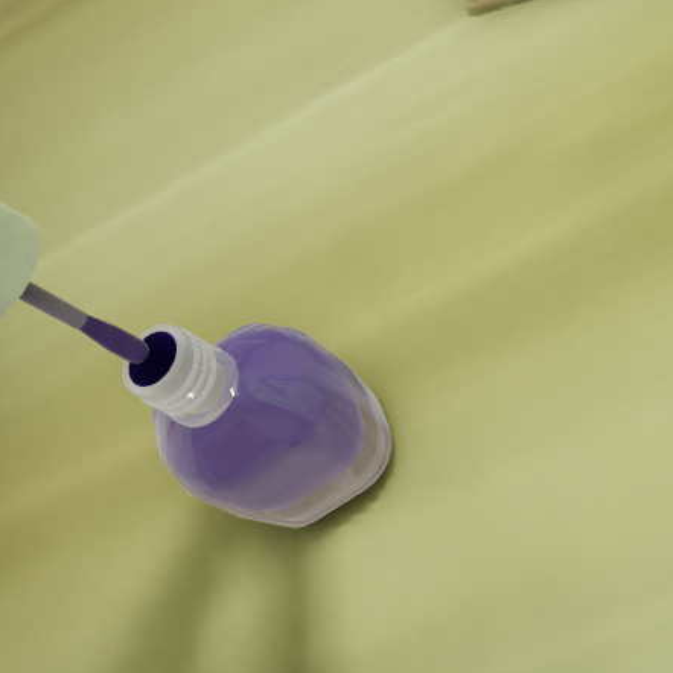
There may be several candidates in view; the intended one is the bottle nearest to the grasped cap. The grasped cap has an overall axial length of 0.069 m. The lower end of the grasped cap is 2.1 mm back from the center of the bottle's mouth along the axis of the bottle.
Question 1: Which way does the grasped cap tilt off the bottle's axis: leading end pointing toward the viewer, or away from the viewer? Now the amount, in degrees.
toward, 4 deg
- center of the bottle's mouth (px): (151, 358)
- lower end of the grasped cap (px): (142, 354)
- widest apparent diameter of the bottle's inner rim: 59 px
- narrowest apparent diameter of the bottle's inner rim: 39 px
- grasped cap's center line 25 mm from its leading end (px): (10, 282)
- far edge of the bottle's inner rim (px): (134, 348)
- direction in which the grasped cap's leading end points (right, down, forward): [0.48, 0.45, 0.76]
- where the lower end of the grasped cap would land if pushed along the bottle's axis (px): (151, 359)
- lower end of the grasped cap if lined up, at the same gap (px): (142, 353)
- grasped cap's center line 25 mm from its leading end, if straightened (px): (18, 284)
